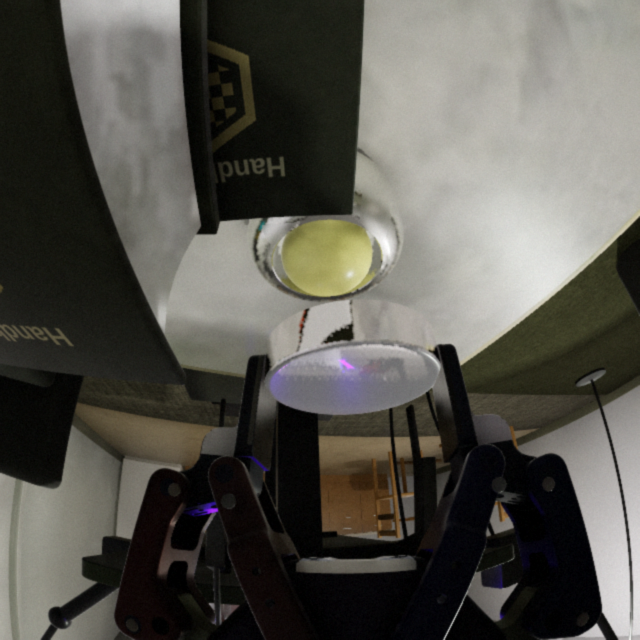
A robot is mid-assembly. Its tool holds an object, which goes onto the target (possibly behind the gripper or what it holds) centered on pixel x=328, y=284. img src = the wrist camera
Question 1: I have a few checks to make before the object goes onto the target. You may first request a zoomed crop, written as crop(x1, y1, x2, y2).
crop(220, 210, 470, 460)
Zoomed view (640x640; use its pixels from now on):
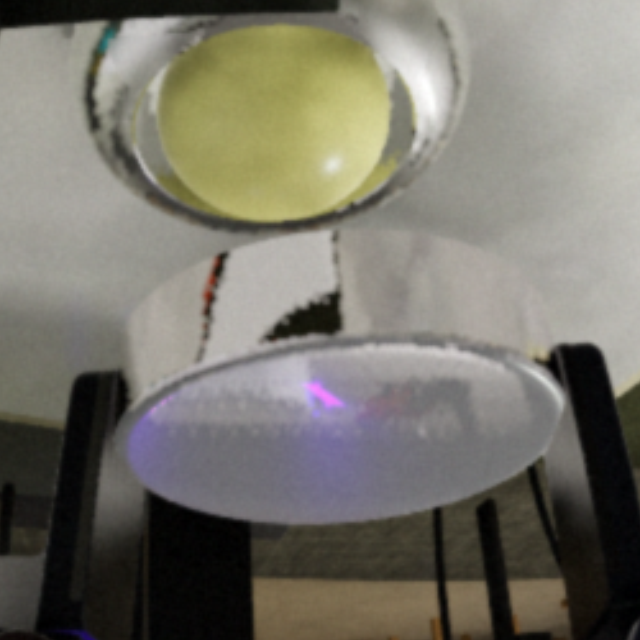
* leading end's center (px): [335, 362]
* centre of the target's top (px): [278, 189]
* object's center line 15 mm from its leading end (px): [343, 456]
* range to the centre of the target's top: 14.0 cm
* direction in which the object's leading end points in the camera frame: [-0.03, -0.82, 0.57]
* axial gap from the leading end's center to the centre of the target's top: 32.2 mm
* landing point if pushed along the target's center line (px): [318, 195]
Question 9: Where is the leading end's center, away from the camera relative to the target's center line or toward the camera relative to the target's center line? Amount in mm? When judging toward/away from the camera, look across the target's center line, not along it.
away, 2.4 mm
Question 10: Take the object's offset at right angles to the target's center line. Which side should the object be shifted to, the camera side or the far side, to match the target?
The camera side, 2.4 mm.
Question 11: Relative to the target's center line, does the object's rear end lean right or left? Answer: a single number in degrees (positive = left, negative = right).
1
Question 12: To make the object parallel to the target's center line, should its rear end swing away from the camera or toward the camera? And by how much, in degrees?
0°
